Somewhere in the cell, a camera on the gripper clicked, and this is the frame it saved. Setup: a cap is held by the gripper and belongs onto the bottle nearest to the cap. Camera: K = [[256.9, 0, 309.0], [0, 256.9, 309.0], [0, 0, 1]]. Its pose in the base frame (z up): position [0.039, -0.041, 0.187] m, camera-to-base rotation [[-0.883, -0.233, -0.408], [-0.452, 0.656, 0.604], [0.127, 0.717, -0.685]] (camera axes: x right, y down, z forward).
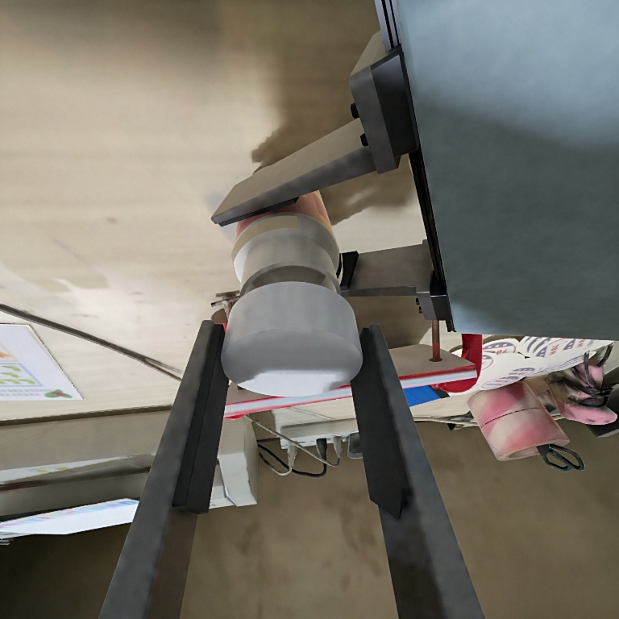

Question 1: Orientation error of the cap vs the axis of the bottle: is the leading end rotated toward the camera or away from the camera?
Toward

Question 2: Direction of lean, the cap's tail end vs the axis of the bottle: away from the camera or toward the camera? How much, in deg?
Away, 2.6°

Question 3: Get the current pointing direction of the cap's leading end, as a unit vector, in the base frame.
[-0.06, -0.08, -1.00]

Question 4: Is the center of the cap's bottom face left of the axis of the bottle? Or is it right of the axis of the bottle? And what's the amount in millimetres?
Left, 0.5 mm

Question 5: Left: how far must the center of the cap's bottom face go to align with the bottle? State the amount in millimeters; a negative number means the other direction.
-0.5

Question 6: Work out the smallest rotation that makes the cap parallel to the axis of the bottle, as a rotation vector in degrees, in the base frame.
[5, -3, 0]

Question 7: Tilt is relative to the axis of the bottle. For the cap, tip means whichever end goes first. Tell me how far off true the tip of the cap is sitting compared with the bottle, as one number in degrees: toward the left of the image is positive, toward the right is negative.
-5.0°

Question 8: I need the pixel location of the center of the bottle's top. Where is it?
(291, 303)

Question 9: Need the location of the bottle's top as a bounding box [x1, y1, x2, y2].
[238, 261, 341, 335]

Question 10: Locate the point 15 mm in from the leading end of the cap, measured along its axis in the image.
(292, 358)

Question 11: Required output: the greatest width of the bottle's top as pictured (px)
102 px

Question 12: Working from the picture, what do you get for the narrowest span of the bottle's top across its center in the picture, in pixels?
73 px

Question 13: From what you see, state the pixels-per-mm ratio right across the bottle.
2.2

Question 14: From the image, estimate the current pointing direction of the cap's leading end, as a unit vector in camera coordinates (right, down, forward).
[-0.04, -0.75, 0.66]

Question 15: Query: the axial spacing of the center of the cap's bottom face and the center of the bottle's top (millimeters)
13.9 mm

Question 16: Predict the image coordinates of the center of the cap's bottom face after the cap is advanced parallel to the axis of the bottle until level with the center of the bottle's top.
(290, 304)
